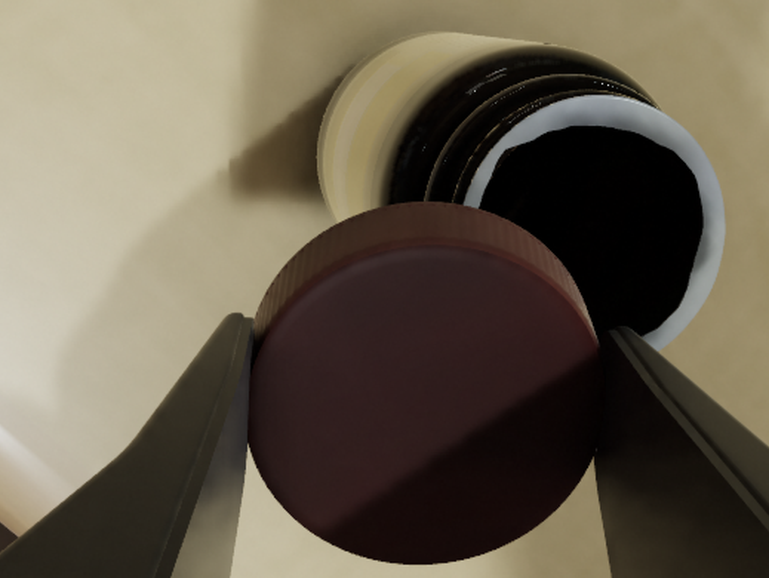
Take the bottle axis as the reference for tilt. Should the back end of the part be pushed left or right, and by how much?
Right, 9.4°
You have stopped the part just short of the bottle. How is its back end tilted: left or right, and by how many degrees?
Left, 9.4°
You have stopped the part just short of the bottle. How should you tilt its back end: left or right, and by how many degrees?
Right, 9.4°
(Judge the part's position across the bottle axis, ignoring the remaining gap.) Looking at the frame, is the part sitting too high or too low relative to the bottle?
Too low
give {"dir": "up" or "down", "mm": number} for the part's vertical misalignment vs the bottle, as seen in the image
{"dir": "down", "mm": 12.6}
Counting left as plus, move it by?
-24.2 mm
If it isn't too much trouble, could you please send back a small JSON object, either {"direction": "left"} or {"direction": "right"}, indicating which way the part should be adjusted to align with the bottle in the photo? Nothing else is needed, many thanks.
{"direction": "right"}
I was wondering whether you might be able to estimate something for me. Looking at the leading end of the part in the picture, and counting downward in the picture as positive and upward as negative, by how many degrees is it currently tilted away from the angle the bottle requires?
-10.5°
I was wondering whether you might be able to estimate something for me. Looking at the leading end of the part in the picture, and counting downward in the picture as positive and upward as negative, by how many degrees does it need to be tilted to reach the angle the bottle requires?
+10.5°
